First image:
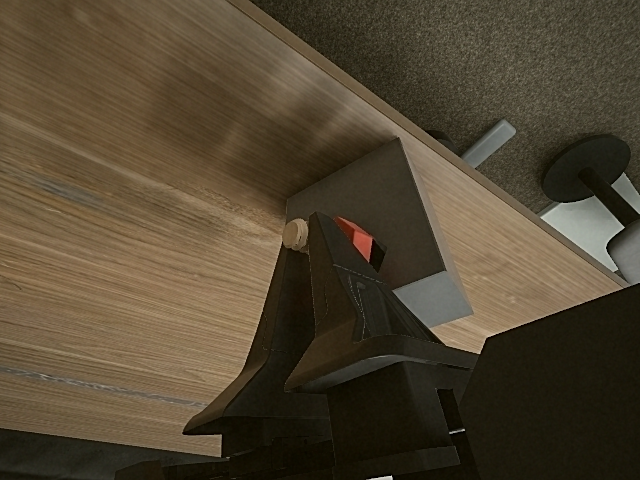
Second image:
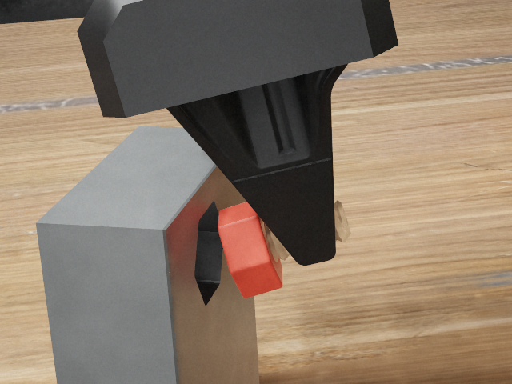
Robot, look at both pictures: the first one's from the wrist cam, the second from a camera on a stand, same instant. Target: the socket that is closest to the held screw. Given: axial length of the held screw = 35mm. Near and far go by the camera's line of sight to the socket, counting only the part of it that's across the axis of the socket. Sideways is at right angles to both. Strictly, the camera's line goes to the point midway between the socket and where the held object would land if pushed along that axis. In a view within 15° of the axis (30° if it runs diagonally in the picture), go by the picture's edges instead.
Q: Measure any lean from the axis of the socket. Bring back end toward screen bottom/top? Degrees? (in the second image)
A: Toward screen bottom, 20.0°
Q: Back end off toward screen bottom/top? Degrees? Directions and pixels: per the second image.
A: Toward screen top, 20.0°
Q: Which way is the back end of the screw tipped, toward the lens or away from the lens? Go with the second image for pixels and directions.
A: Away from the lens
